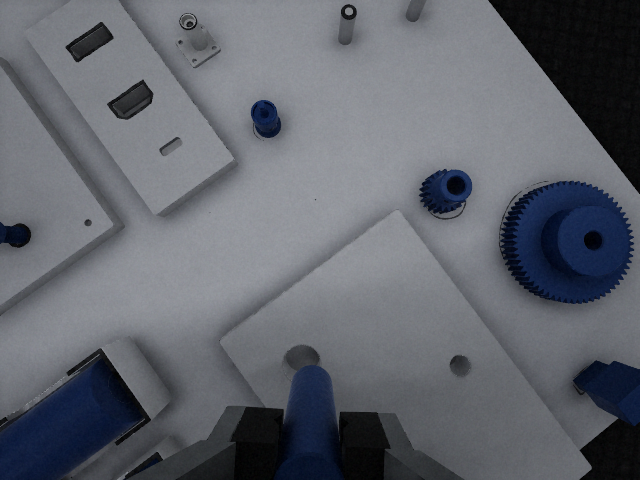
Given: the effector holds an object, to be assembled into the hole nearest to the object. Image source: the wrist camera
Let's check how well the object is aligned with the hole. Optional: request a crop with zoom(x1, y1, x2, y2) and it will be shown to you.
zoom(200, 280, 400, 480)
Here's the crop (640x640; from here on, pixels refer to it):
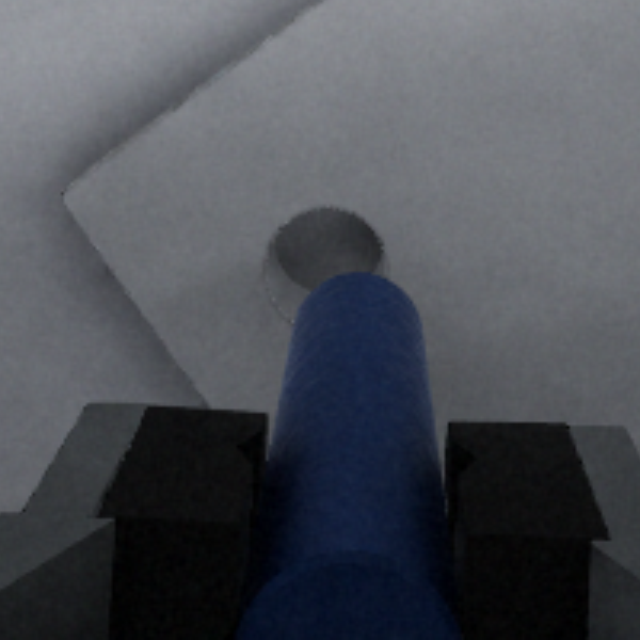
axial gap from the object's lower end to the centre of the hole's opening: 25 mm
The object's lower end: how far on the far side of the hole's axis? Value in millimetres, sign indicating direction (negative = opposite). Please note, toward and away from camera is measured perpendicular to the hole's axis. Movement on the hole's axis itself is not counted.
-2
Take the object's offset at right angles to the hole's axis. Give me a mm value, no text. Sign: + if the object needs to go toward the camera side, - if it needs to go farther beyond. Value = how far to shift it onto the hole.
-2
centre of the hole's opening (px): (326, 271)
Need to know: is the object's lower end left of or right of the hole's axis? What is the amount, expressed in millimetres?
right, 5 mm
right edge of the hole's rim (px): (388, 274)
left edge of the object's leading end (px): (291, 334)
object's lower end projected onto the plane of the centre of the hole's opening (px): (358, 260)
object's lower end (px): (357, 337)
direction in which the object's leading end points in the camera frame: [-0.01, 0.05, 1.00]
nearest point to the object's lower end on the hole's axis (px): (317, 350)
